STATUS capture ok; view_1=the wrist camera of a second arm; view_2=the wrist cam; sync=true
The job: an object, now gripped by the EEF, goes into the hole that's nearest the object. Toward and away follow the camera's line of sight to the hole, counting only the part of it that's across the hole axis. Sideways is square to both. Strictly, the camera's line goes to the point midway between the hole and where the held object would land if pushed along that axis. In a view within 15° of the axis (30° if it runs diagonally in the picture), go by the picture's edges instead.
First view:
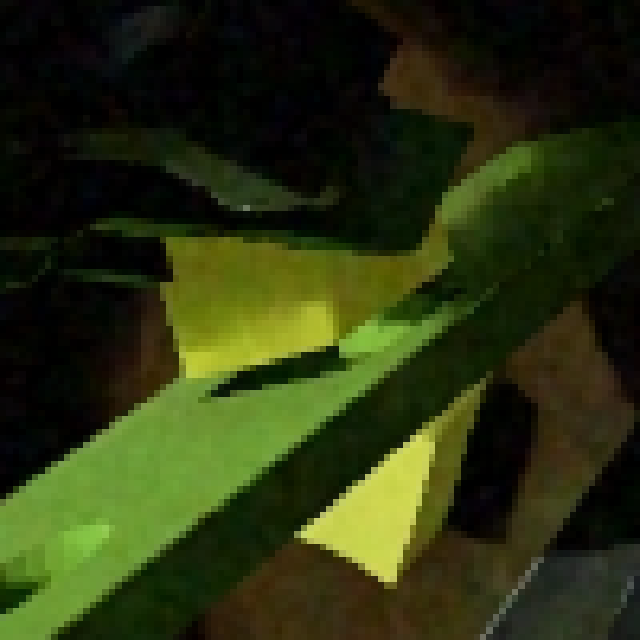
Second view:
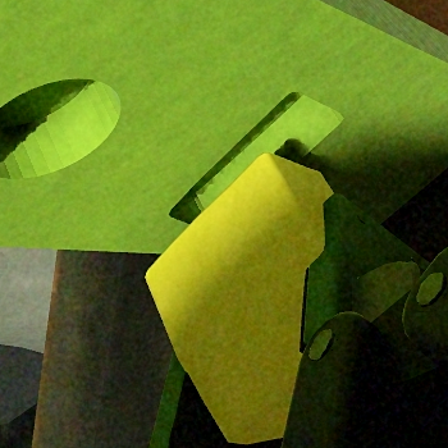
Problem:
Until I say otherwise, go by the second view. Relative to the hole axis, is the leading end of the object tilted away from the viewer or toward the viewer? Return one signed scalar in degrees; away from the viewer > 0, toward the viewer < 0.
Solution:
+3
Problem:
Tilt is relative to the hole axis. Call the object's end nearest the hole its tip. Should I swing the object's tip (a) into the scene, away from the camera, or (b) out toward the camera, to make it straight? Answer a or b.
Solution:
b
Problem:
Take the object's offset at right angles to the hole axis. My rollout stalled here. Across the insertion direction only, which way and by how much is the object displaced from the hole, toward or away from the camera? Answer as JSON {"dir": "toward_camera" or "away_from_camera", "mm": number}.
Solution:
{"dir": "toward_camera", "mm": 3}
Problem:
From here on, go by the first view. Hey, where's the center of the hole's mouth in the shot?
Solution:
(340, 340)
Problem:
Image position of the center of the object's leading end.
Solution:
(326, 320)
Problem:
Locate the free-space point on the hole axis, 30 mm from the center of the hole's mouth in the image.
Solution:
(314, 201)
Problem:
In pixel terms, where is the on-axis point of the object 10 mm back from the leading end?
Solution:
(313, 275)
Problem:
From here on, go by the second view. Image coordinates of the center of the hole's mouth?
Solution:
(252, 168)
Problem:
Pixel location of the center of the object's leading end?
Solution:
(227, 224)
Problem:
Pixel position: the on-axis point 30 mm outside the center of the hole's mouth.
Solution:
(331, 302)
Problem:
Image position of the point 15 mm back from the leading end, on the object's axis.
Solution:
(265, 292)
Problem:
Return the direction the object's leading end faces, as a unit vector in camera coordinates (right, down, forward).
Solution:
[-0.45, -0.68, 0.58]
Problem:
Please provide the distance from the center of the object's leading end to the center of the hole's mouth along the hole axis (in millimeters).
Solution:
9
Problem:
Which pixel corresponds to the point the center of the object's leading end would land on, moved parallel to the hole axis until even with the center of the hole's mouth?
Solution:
(207, 187)
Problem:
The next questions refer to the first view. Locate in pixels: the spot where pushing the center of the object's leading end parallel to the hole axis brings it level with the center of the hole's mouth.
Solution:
(334, 361)
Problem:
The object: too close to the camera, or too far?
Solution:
Too close
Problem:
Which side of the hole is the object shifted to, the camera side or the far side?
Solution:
The camera side, 10 mm.
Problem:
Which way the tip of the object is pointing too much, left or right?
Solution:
It points too much to the right.
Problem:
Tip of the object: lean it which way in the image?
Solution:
Left
